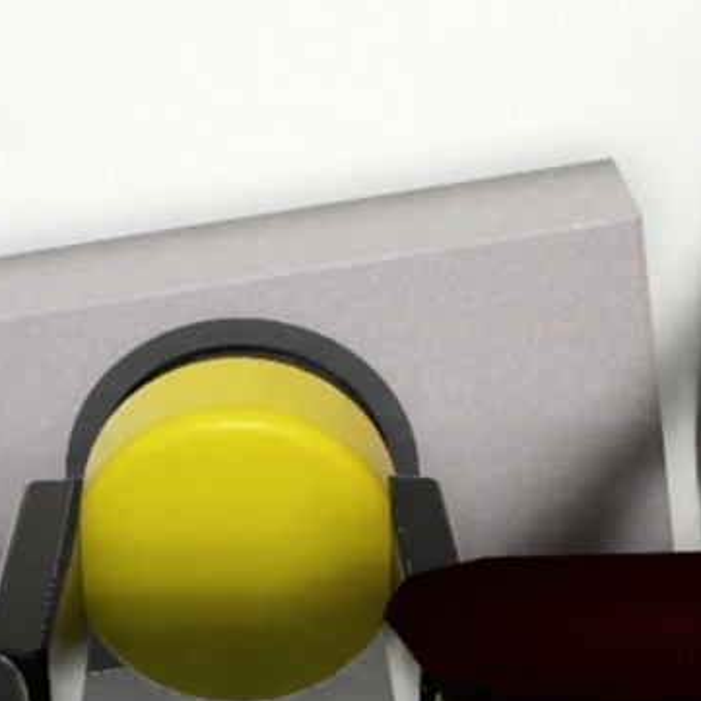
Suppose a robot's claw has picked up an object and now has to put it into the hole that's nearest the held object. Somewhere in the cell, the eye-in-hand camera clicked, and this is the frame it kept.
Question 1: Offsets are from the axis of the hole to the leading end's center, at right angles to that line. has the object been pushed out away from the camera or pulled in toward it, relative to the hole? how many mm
pulled in toward the camera, 14.1 mm
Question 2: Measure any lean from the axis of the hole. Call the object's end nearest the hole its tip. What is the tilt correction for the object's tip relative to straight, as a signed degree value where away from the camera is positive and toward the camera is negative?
-4°
